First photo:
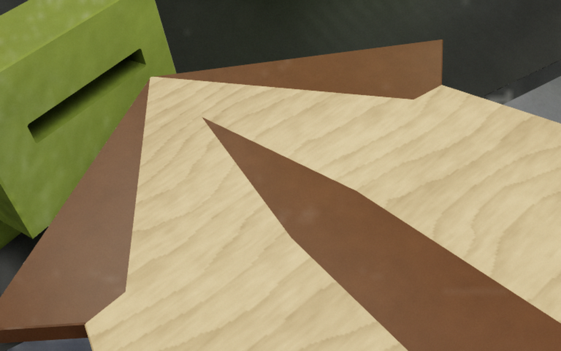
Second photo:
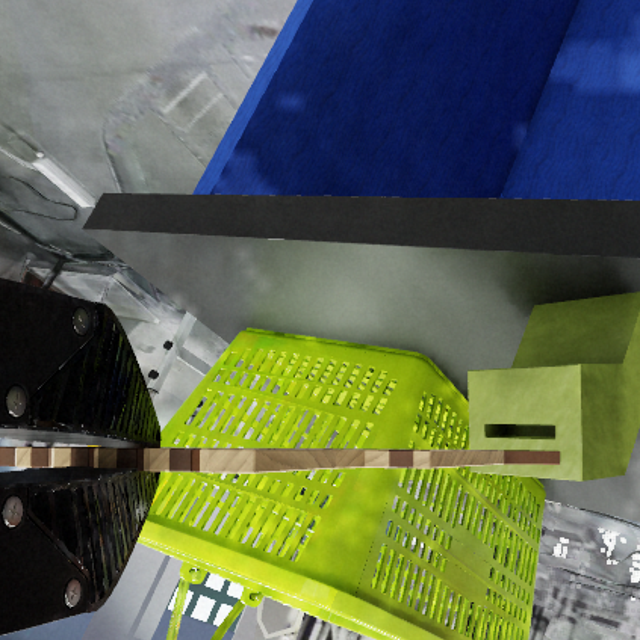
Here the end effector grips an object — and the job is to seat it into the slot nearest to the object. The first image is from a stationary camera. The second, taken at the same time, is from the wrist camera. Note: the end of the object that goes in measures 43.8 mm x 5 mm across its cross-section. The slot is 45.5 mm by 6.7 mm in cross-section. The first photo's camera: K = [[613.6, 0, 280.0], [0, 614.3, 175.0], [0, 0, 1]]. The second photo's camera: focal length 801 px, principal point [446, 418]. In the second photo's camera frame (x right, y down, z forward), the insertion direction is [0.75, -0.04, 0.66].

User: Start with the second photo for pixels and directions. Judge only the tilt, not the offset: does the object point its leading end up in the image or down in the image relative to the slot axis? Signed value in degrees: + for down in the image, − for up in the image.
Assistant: 3
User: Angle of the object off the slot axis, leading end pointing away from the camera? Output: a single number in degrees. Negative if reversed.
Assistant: 16
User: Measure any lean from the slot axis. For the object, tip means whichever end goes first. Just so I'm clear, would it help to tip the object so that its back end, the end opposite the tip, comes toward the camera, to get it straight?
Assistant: No
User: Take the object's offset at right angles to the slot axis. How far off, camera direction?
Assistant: 2.8 mm too far from the camera.
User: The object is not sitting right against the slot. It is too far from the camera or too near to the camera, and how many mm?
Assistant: Too far from the camera, by 2.8 mm.
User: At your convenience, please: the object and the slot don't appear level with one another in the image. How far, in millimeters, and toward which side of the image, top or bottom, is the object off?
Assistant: Toward the bottom, 9.0 mm
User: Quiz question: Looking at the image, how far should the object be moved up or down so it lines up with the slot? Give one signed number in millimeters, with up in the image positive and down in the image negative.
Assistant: +9.0 mm
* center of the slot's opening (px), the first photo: [91, 93]
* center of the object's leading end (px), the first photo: [152, 84]
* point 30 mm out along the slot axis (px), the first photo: [160, 116]
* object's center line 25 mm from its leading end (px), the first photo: [203, 124]
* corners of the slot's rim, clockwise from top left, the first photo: [26, 125], [140, 47], [146, 65], [36, 144]
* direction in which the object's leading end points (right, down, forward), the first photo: [-0.63, -0.49, 0.60]
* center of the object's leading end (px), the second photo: [471, 455]
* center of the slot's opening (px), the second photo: [518, 431]
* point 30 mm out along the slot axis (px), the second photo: [471, 435]
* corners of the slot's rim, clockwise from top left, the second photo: [484, 423], [555, 424], [555, 439], [484, 437]
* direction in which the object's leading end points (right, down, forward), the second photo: [0.55, 0.04, 0.84]
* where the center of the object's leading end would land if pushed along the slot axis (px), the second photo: [515, 450]
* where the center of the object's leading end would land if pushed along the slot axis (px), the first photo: [85, 63]
